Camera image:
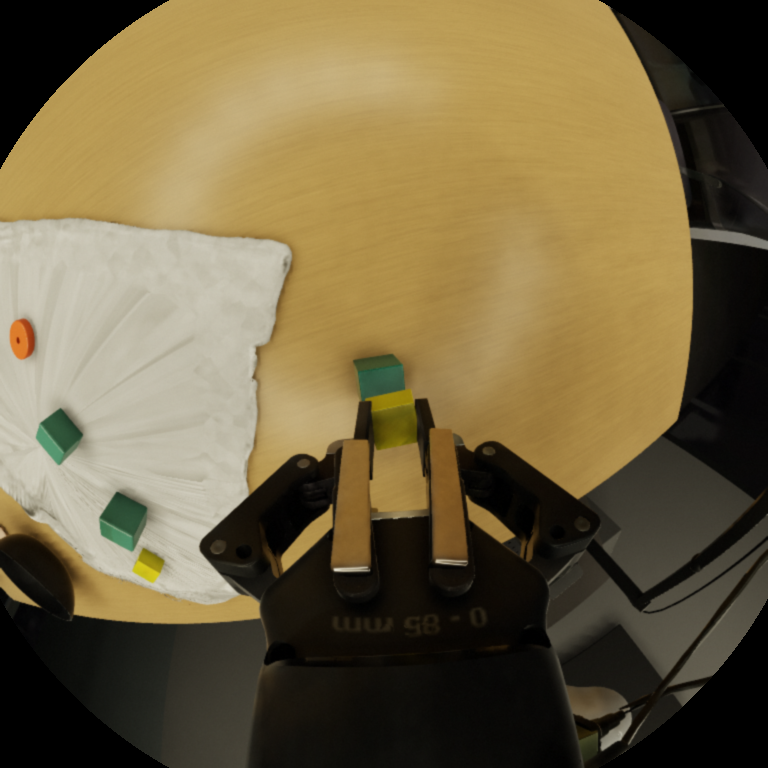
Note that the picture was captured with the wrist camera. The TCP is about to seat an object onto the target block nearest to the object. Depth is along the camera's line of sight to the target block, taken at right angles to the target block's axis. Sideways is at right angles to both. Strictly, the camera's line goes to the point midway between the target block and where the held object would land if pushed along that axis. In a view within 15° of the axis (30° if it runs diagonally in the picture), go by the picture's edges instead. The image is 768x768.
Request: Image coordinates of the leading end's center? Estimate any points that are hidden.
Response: [392, 412]
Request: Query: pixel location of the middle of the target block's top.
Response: [383, 388]
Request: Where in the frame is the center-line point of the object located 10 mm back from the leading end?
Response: [393, 422]
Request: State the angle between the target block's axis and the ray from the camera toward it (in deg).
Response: 24.5
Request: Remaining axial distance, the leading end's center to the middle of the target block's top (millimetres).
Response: 26.8 mm
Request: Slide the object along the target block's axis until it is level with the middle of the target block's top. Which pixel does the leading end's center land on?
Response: [383, 394]
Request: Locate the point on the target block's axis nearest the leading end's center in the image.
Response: [392, 405]
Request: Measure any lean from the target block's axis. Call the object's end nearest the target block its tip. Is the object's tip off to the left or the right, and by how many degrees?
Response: The right, 12.7°
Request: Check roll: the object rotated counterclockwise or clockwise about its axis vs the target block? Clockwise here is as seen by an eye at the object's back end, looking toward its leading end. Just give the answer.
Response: counterclockwise
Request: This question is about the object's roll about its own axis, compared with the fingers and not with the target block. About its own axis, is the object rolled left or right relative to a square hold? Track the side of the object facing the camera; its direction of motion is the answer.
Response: left
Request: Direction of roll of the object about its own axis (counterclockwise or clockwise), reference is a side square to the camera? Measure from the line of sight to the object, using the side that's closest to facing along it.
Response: counterclockwise
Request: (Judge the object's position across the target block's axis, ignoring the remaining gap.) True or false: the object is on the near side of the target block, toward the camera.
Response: False
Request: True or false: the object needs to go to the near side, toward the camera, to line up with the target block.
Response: True
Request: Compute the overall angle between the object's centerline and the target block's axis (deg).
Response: 12.8
